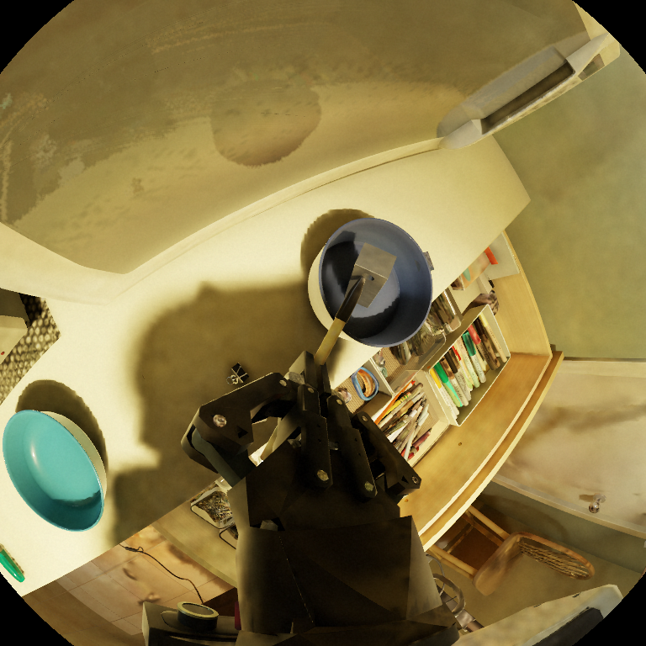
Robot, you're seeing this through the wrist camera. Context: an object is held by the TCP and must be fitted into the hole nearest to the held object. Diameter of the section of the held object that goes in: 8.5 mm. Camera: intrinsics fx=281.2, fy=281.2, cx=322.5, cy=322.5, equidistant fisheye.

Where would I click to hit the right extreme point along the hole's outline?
[374, 279]
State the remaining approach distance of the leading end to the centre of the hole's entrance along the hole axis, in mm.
2 mm
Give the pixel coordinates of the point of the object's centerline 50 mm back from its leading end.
[329, 341]
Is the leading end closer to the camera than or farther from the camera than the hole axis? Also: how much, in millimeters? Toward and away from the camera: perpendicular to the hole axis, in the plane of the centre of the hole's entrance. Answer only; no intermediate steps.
farther, 2 mm
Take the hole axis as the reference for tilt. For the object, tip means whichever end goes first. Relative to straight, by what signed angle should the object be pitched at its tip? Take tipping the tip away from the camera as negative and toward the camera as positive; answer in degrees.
-7°
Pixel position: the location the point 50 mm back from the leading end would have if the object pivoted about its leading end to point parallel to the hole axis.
[333, 342]
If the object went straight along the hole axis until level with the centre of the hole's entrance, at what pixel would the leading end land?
[363, 276]
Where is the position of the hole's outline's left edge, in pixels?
[362, 274]
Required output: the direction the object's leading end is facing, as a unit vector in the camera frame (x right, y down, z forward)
[0.47, -0.88, 0.07]
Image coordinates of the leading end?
[363, 277]
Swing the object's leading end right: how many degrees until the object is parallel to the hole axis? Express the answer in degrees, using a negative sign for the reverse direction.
-4
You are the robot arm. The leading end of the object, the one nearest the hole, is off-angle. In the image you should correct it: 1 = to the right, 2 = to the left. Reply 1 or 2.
2
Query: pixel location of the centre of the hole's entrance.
[368, 277]
